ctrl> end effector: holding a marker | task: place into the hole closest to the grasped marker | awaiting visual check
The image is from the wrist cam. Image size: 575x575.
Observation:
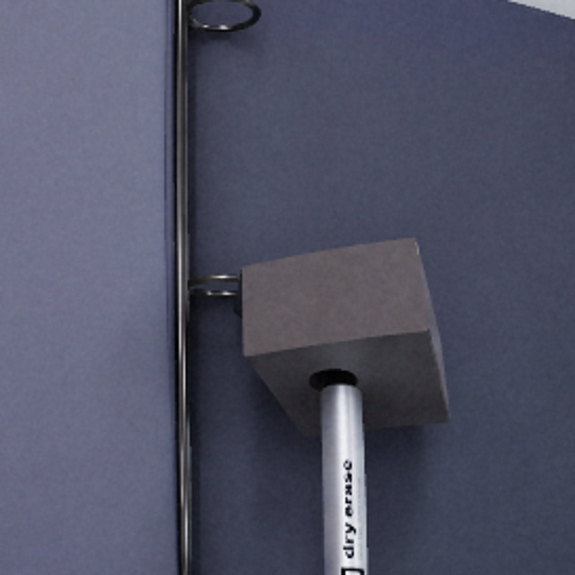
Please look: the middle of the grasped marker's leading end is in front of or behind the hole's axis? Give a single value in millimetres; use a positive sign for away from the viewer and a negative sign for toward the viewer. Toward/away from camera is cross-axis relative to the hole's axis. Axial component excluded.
4.3

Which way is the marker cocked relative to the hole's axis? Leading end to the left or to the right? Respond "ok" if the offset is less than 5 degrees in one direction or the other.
ok

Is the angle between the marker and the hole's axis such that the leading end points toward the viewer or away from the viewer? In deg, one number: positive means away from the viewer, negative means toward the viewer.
-1.5
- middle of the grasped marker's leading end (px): (340, 391)
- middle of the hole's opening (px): (332, 381)
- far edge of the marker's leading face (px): (341, 400)
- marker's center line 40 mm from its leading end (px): (345, 538)
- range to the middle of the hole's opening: 18.4 cm

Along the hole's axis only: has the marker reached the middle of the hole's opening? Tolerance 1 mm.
yes
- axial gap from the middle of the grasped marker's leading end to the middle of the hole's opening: 0.8 mm
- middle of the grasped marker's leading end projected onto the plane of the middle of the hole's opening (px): (340, 388)
